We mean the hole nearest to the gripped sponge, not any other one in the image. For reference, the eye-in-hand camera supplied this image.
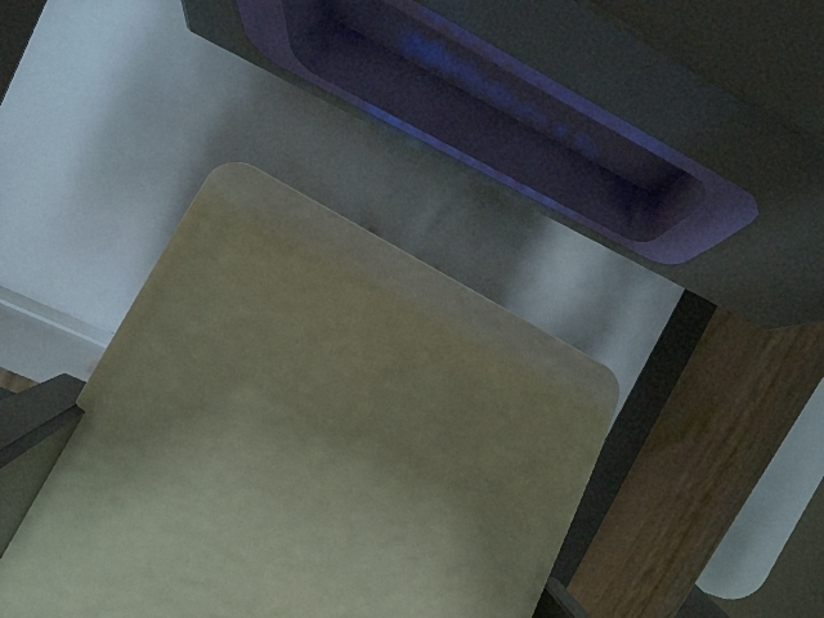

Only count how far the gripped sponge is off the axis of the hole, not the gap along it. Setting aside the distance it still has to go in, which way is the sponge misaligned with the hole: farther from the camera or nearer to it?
Farther
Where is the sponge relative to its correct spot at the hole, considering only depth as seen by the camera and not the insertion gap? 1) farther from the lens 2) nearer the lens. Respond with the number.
1
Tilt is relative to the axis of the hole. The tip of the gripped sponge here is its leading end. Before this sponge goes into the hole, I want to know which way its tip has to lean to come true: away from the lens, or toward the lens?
Away from the lens
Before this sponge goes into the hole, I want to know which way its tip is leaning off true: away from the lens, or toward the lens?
Toward the lens
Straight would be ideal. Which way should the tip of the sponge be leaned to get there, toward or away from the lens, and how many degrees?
Away from the lens, 7°
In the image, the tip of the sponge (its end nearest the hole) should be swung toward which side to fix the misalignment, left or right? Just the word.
left
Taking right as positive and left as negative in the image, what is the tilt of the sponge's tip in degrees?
4°
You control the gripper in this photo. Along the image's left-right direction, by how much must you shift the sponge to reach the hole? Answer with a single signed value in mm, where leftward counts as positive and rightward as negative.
+2 mm
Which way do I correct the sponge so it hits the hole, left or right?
left
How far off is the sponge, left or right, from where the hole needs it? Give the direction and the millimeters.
2 mm right
